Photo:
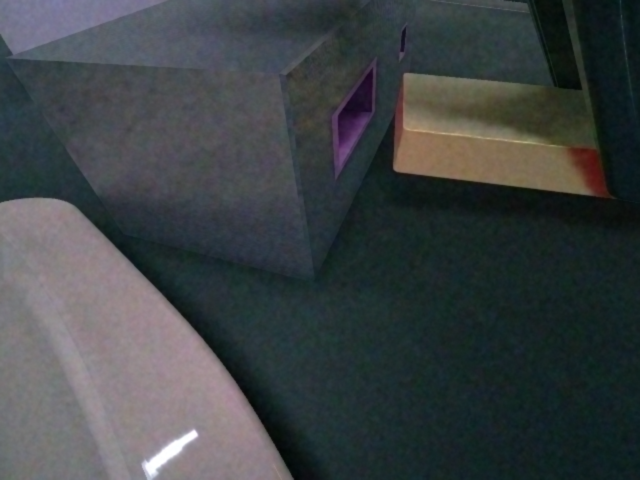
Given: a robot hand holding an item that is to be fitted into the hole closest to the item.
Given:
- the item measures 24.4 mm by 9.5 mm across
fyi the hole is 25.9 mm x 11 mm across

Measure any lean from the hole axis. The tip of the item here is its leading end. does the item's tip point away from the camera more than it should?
no
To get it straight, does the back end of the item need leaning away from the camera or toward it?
Toward the camera
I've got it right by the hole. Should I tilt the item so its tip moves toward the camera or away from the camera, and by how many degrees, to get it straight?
Tip away from the camera, 12.9°
